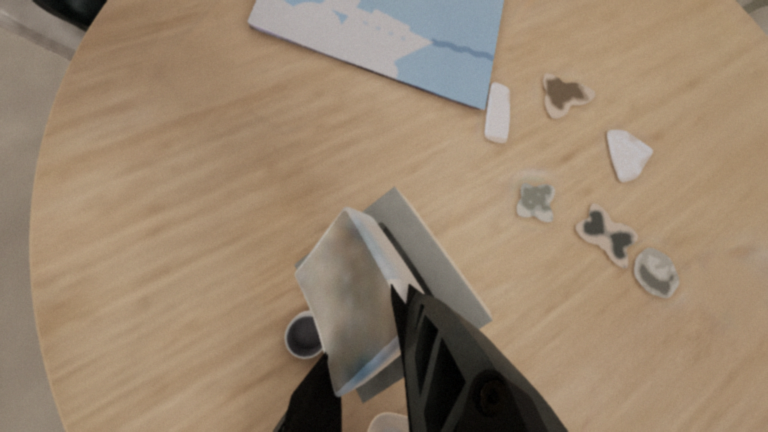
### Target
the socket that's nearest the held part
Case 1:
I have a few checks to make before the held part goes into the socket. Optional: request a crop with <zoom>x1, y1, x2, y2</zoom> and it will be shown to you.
<zoom>240, 100, 530, 390</zoom>
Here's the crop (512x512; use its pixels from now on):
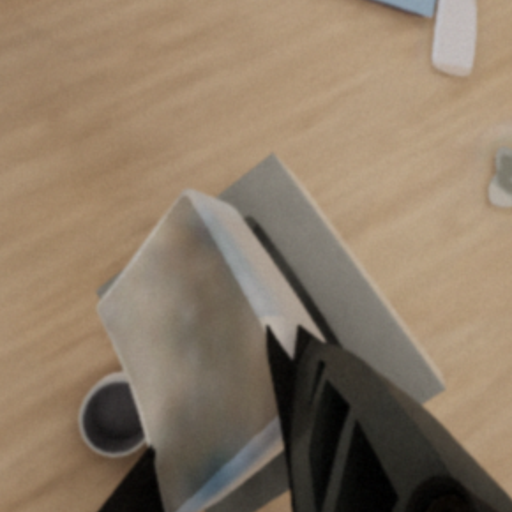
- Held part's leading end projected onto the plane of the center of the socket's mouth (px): [255, 336]
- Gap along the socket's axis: 23.5 mm
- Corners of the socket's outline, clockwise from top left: [136, 299], [252, 210], [367, 382], [228, 474]
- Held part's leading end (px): [228, 341]
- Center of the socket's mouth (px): [240, 336]
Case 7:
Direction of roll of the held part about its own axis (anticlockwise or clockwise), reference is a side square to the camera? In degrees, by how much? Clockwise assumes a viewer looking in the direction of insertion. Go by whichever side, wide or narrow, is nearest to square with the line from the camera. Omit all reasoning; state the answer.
Anticlockwise, 34°
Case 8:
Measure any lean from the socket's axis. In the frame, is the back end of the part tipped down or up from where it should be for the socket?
up
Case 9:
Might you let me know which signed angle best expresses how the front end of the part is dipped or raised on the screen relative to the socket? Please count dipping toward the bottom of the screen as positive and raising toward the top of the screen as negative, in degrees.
+5°
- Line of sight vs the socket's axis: 21°
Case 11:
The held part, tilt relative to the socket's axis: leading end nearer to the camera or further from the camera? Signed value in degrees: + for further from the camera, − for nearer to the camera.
-15
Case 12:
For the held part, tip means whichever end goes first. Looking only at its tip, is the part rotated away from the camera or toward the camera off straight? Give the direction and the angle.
Toward the camera, 15°
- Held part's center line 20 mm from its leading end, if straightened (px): [197, 347]
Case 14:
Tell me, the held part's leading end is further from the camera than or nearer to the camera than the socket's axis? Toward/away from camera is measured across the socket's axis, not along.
Nearer
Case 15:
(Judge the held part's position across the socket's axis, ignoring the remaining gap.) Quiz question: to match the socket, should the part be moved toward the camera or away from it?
Away from it
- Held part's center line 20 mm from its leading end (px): [178, 343]
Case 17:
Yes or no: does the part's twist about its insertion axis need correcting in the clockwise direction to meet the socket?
Yes
